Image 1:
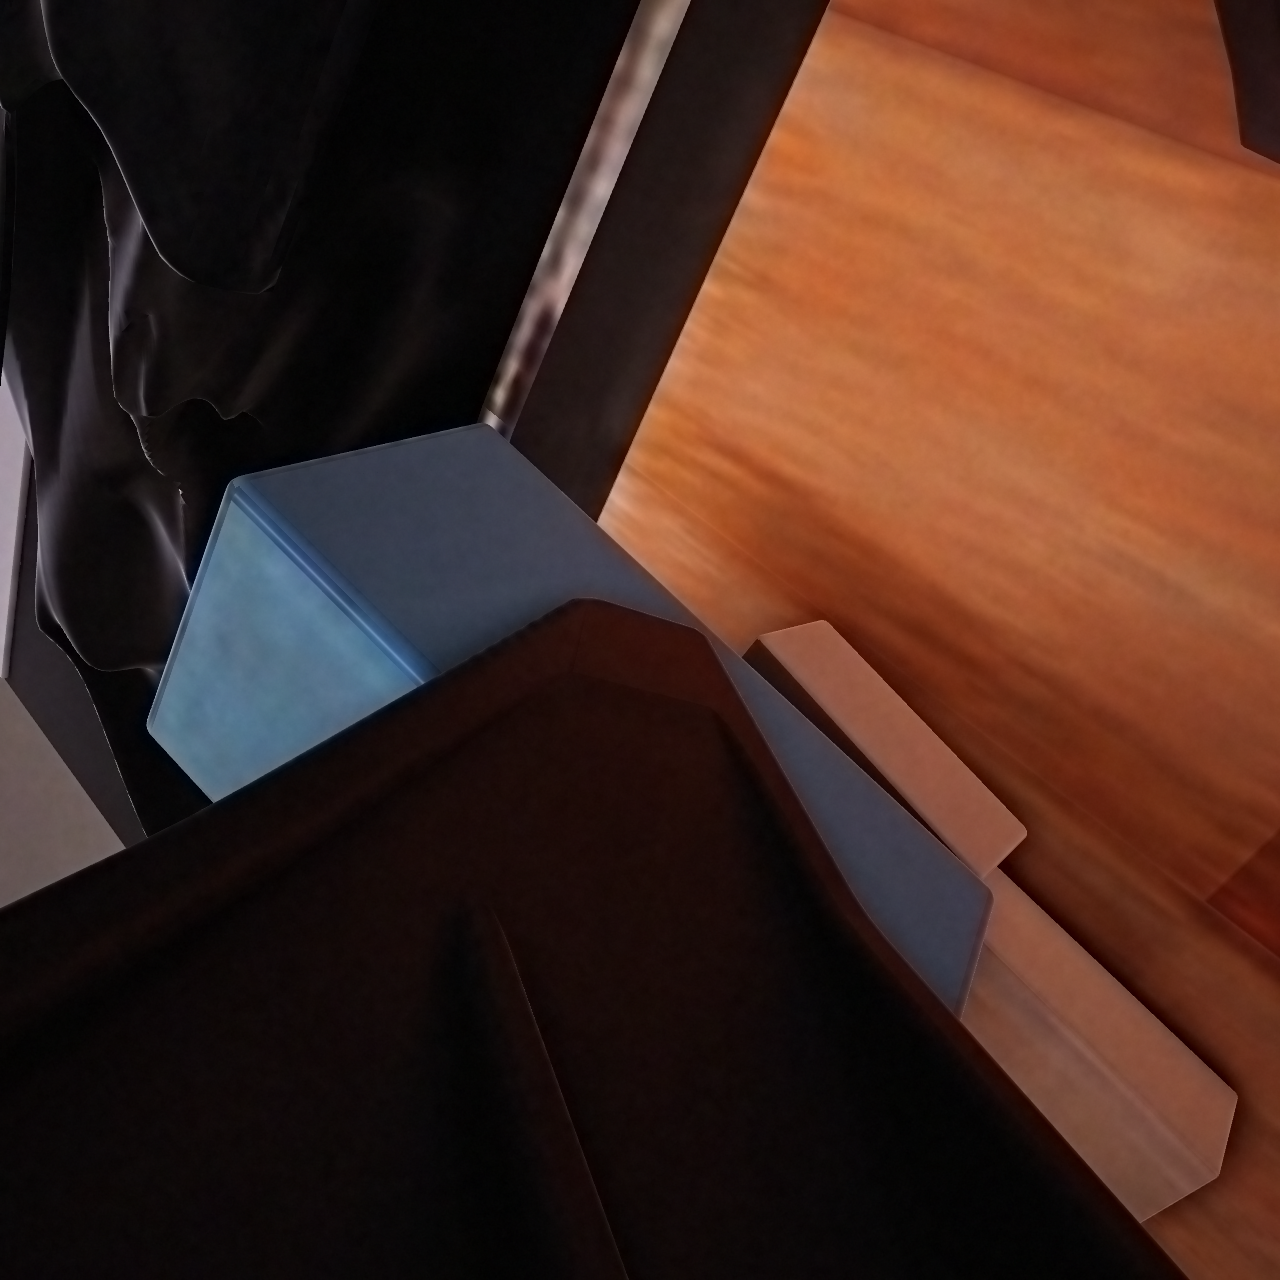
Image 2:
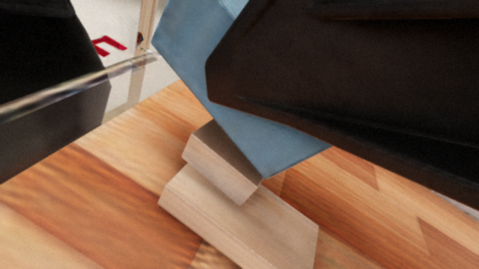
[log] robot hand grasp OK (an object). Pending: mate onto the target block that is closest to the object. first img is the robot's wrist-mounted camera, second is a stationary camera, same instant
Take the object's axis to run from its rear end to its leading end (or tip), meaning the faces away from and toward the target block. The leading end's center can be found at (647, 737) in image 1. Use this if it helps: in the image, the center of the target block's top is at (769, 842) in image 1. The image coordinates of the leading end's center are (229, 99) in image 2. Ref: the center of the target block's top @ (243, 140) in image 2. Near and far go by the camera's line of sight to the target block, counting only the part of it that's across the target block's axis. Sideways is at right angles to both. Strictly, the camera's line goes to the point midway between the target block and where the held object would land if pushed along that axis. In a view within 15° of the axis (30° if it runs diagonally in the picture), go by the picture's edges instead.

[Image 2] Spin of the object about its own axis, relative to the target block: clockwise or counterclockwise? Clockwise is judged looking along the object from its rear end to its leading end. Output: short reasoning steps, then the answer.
Across its leading end, its midline runs from (178, 38) to (279, 160)
Matched to the target block, that would run from (176, 38) to (280, 158)
So it's rolled about 2° clockwise
Answer: clockwise
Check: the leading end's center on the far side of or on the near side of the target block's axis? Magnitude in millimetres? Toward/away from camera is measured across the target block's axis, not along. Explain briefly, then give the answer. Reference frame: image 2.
Image 2: leading end at (229, 99), target block at (243, 140)
Image 1: leading end at (647, 737), target block at (769, 842)
Let g be the gap along the axis, d the offset away from image 2's camera, and s the offset to the right in image 2
s ≈ -12.6 mm
In image 2 it looks 9.8 mm out along the axis: 0.77 g + 0.63 d + 0.06 s = 9.8
In image 1 it looks 4.8 mm out along the axis: 0.6 g - 0.73 d - 0.32 s = 4.8
Solving: g = 8.7 mm, d = 6.1 mm
Answer: far side, 6.1 mm
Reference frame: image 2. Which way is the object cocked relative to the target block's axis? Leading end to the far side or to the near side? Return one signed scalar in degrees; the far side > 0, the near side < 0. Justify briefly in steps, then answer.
Leading end at (229, 99)
10 mm back along its center line: (244, 83)
If it were straight, that would be at (240, 78)
The difference has a component of 1.1 px to the near side
At about 1.29 px/mm, that's 1.1 / 1.29 = 0.9 mm
Its rear end leans asin(0.9 / 10) = 5° that way, so its leading end points to the far side
Answer: 5
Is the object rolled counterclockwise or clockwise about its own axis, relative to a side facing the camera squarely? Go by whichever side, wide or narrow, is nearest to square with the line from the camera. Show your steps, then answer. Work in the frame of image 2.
Across its leading end, its midline runs from (178, 38) to (279, 160)
Square to the camera, that would run from (168, 41) to (283, 152)
So it's rolled about 10° clockwise
Answer: clockwise
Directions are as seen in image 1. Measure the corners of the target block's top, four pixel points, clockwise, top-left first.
(755, 630), (987, 882), (782, 1044), (607, 813)
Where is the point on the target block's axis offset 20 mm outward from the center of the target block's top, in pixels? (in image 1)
(643, 916)
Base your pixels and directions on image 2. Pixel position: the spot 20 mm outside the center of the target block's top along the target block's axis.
(269, 101)
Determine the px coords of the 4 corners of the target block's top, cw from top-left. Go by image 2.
(189, 132), (232, 104), (285, 145), (258, 188)
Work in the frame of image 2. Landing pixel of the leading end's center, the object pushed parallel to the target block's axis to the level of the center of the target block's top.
(220, 115)
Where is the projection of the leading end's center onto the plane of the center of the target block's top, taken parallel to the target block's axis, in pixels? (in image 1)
(700, 719)
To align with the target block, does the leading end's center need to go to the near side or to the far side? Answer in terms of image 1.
near side
